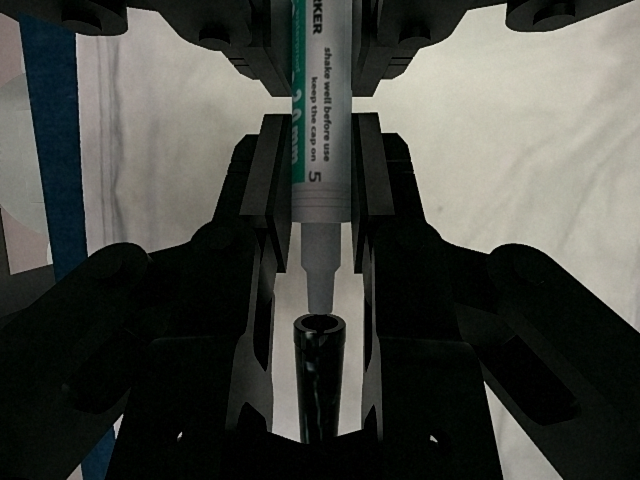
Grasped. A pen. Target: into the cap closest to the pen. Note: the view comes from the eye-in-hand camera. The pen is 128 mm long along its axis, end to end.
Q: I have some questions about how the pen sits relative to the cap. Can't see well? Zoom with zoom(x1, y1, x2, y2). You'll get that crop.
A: zoom(210, 260, 380, 430)
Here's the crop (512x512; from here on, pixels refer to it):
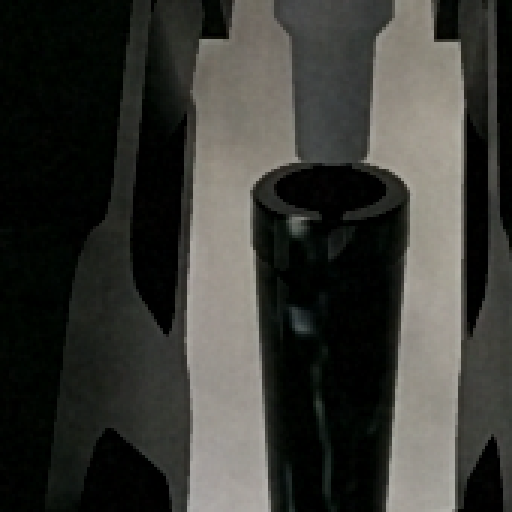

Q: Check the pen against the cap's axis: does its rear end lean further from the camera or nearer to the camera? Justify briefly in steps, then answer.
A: Leading end at [331, 224]
10 mm back along its center line: [332, 118]
If it were straight, that would be at [332, 121]
The difference has a component of 4.1 px further from the camera
At about 3.68 px/mm, that's 4.1 / 3.68 = 1.1 mm
Its rear end leans asin(1.1 / 10) = 6° that way, so its leading end points nearer to the camera
Answer: Further

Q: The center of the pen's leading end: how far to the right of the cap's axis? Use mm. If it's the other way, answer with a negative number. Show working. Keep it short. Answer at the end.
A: Leading end at [331, 224], cap at [330, 187]
Gap along the axis ≈ 0.6 mm
Pushed straight in, it lands at [331, 230]
Its miss has a component of 1.6 px to the right
Scale that way ≈ 10.14 px/mm
Offset = 1.6 / 10.14 = 0.2 mm
Answer: 0.2

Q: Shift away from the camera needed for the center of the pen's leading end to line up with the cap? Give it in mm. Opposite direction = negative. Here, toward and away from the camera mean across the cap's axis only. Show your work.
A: Leading end at [331, 224], cap at [330, 187]
Gap along the axis ≈ 0.6 mm
Pushed straight in, it lands at [331, 230]
Its miss has a component of 42.3 px nearer to the camera
Scale that way ≈ 4.36 px/mm
Offset = 42.3 / 4.36 = 9.7 mm
Answer: 9.7

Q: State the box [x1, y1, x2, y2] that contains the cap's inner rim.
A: [274, 166, 385, 212]

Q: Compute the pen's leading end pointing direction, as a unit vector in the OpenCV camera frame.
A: [-0.01, 1.00, 0.05]

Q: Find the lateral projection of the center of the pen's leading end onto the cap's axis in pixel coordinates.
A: [330, 182]
